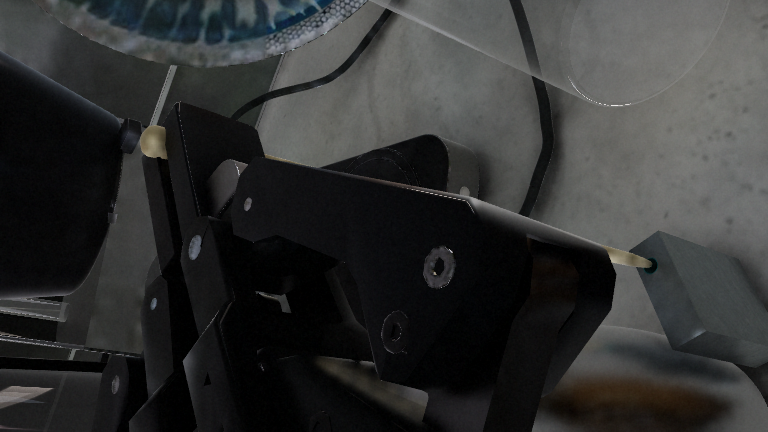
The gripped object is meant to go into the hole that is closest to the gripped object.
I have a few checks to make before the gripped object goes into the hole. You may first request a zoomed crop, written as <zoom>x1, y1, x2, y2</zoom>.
<zoom>590, 220, 690, 320</zoom>
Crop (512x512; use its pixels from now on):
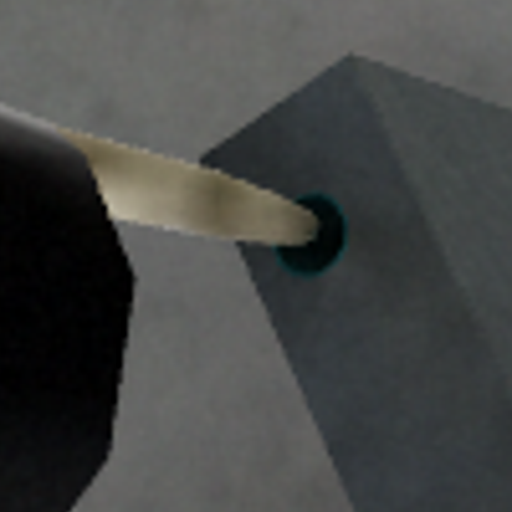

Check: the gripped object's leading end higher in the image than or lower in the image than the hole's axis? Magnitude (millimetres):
higher, 1 mm

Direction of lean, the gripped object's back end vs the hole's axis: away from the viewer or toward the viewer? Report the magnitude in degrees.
toward, 8 deg
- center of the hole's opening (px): (310, 235)
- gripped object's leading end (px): (308, 228)
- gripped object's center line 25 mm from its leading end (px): (146, 188)
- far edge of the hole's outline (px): (278, 225)
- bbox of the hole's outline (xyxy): [276, 196, 344, 274]
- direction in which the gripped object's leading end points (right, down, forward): [0.73, 0.16, 0.67]

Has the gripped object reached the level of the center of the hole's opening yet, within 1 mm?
yes
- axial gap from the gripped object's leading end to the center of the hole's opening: 1 mm
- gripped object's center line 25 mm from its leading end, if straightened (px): (110, 166)
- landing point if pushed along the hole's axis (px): (313, 229)
